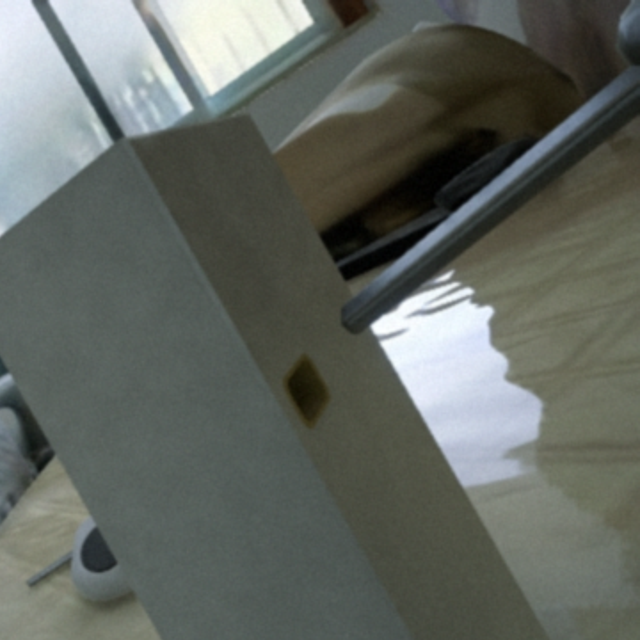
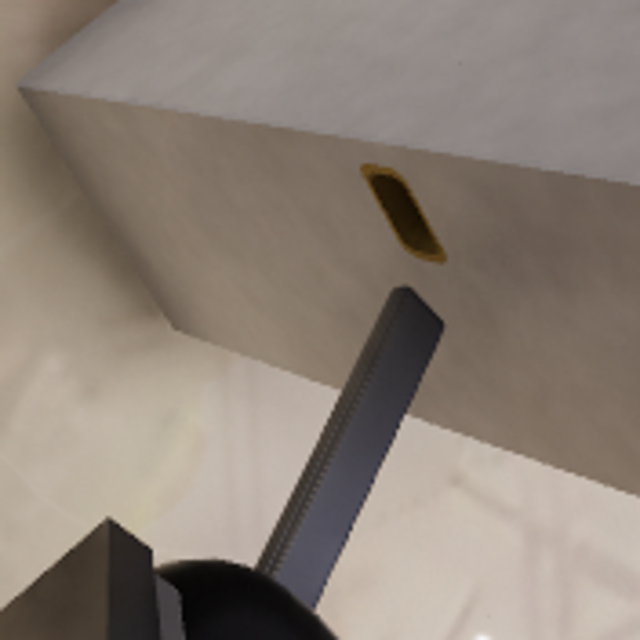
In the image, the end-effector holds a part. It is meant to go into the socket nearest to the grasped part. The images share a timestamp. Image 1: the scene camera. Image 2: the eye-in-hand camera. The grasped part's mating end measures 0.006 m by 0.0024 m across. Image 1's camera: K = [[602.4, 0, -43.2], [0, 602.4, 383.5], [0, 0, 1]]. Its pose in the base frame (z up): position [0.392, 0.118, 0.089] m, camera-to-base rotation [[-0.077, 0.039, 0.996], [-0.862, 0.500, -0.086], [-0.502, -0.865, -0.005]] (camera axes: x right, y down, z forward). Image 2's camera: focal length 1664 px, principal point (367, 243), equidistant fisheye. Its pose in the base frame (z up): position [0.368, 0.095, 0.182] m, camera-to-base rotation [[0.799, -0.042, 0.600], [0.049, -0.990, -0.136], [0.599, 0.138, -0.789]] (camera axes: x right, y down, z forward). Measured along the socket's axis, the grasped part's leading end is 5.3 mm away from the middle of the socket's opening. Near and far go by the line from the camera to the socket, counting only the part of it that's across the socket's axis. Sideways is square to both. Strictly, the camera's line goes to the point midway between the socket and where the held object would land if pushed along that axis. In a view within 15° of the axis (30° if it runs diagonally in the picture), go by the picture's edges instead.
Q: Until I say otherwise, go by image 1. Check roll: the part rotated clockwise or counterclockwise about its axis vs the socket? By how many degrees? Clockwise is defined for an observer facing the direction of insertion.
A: 9° counterclockwise
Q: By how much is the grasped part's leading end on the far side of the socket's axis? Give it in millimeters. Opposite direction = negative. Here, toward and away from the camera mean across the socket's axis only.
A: 3.8
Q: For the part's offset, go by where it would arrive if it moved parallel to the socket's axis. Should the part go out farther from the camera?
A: No
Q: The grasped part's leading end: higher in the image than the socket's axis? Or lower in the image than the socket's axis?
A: higher
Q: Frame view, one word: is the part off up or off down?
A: up
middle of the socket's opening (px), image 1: (307, 389)
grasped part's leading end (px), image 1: (346, 323)
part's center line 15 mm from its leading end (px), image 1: (476, 218)
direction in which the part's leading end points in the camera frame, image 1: [-0.47, 0.64, 0.61]
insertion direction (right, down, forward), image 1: [-0.58, 0.33, 0.75]
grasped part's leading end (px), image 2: (420, 304)
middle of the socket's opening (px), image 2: (403, 214)
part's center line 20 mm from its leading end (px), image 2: (331, 493)
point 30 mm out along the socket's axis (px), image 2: (160, 441)
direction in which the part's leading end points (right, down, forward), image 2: [0.38, -0.74, 0.56]
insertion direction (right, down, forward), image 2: [0.67, -0.63, 0.40]
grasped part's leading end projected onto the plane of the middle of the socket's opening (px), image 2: (460, 265)
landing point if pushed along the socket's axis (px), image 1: (299, 341)
